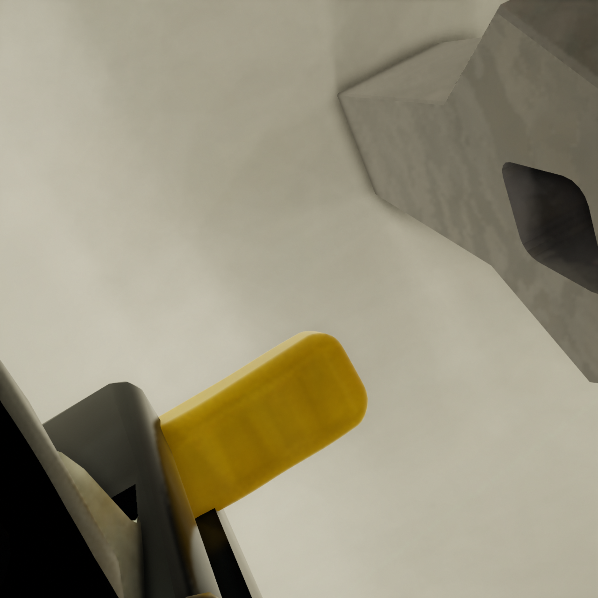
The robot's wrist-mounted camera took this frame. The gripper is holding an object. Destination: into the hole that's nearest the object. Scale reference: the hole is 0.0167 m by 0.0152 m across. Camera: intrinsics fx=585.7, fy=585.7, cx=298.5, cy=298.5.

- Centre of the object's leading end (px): (348, 361)
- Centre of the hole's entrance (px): (550, 225)
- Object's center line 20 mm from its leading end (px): (200, 451)
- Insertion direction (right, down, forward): [0.89, -0.46, 0.04]
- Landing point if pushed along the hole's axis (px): (565, 249)
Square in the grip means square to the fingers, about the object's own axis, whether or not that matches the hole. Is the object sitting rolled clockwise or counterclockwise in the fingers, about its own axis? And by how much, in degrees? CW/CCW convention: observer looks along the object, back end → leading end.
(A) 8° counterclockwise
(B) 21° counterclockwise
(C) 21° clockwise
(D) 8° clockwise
B
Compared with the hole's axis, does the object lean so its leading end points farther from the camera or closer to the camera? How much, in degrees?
Farther, 4°
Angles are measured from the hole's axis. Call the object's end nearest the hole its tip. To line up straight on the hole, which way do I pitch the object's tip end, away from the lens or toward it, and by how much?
Toward the lens, 4°
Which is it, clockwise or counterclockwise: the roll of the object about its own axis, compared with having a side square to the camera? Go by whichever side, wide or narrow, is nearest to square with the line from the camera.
Clockwise
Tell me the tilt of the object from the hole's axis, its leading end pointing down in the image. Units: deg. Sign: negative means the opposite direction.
-3
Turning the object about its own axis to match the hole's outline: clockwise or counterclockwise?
Clockwise
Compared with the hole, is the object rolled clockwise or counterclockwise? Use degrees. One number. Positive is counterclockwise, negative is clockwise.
22
